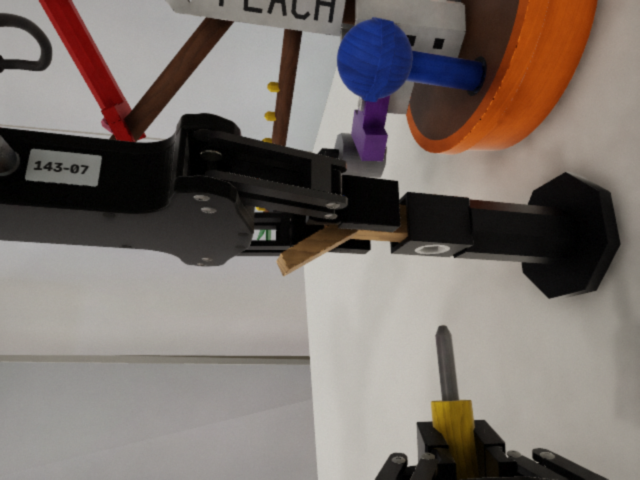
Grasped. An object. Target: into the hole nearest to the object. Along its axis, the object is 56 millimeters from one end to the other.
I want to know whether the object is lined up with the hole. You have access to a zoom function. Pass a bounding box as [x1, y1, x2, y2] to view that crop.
[340, 200, 580, 440]
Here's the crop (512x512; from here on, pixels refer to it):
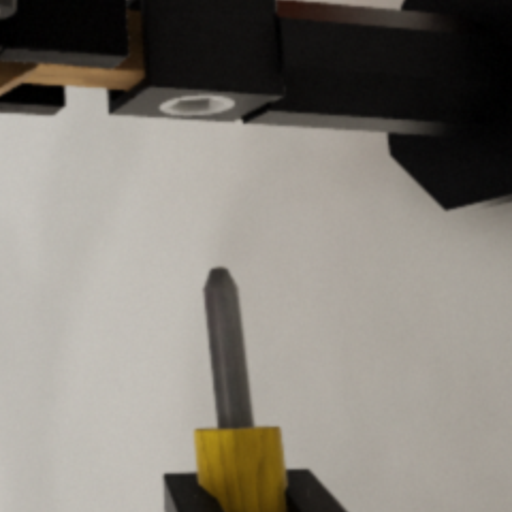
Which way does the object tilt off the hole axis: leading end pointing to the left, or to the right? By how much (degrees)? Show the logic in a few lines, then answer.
Leading end at [218, 268]
30 mm back along its center line: [237, 438]
If it were straight, that would be at [231, 438]
The difference has a component of 6.1 px to the right
At about 5.83 px/mm, that's 6.1 / 5.83 = 1.0 mm
Its rear end leans asin(1.0 / 30) = 2° that way, so its leading end points to the left
So: left, 2 degrees
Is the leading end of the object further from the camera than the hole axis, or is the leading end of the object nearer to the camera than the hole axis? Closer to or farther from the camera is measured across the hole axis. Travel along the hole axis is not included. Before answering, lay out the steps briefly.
Leading end at [218, 268], hole at [196, 105]
Gap along the axis ≈ 29.9 mm
Pushed straight in, it lands at [206, 113]
Its miss has a component of 8.0 px further from the camera
Scale that way ≈ 1.35 px/mm
Offset = 8.0 / 1.35 = 5.9 mm
So: further
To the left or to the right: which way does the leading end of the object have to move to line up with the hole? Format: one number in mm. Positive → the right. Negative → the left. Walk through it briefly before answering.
Leading end at [218, 268], hole at [196, 105]
Gap along the axis ≈ 29.9 mm
Pushed straight in, it lands at [206, 113]
Its miss has a component of 9.8 px to the right
Scale that way ≈ 5.35 px/mm
Offset = 9.8 / 5.35 = 1.8 mm
So: -1.8
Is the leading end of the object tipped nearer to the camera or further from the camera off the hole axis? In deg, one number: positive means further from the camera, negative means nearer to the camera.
0
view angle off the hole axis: 75 degrees
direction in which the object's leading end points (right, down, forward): [-0.03, -0.95, 0.30]
